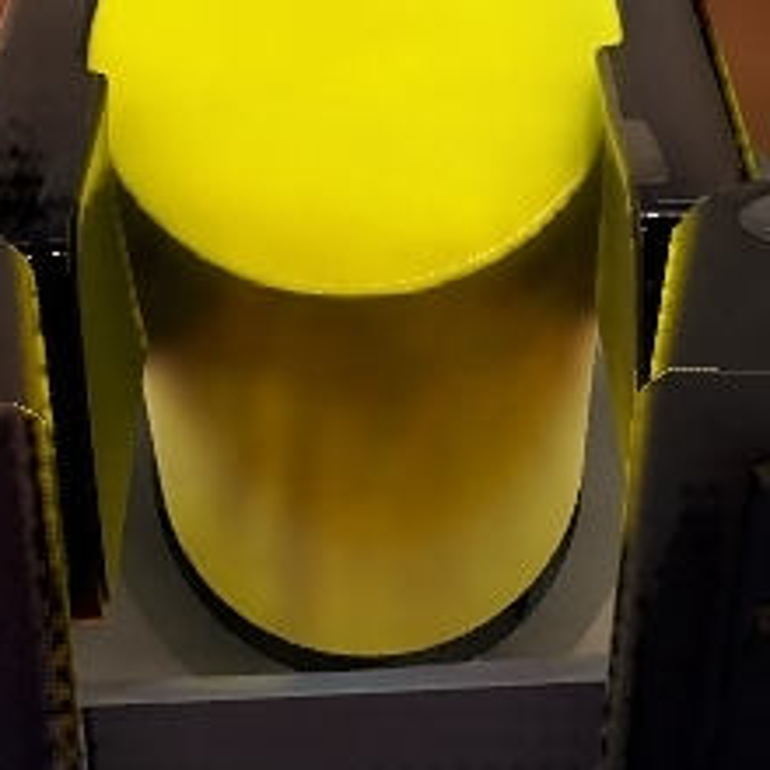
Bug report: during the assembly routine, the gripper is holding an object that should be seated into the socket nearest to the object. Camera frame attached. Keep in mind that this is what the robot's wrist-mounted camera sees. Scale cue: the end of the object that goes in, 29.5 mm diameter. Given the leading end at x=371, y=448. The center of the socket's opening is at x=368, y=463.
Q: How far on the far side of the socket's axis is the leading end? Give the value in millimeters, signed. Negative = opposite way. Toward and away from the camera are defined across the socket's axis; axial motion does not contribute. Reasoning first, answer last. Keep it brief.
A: Leading end at x=371, y=448, socket at x=368, y=463
Gap along the axis ≈ 3.6 mm
Pushed straight in, it lands at x=366, y=463
Its miss has a component of 0.9 px towards the camera
Scale that way ≈ 13.82 px/mm
Offset = 0.9 / 13.82 = 0.1 mm
So: -0.1
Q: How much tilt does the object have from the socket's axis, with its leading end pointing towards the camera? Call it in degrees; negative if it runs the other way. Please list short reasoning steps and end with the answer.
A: Leading end at x=371, y=448
50 mm back along its center line: x=356, y=115
If it were straight, that would be at x=467, y=171
The difference has a component of 19.5 px away from the camera
At about 16.3 px/mm, that's 19.5 / 16.3 = 1.2 mm
Its top leans asin(1.2 / 50) = 1° that way, so its leading end points towards the camera
So: 1
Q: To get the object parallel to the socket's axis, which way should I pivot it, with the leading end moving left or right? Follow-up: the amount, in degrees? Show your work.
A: Leading end at x=371, y=448
50 mm back along its center line: x=356, y=115
If it were straight, that would be at x=467, y=171
The difference has a component of 123.8 px left
At about 17.66 px/mm, that's 123.8 / 17.66 = 7.0 mm
Its top leans asin(7.0 / 50) = 8° that way, so its leading end points right
So: left, 8 degrees
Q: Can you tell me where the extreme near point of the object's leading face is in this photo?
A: x=301, y=648
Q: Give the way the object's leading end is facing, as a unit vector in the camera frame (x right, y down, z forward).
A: [0.01, 0.59, 0.81]
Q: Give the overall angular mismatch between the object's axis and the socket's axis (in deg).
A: 8 degrees
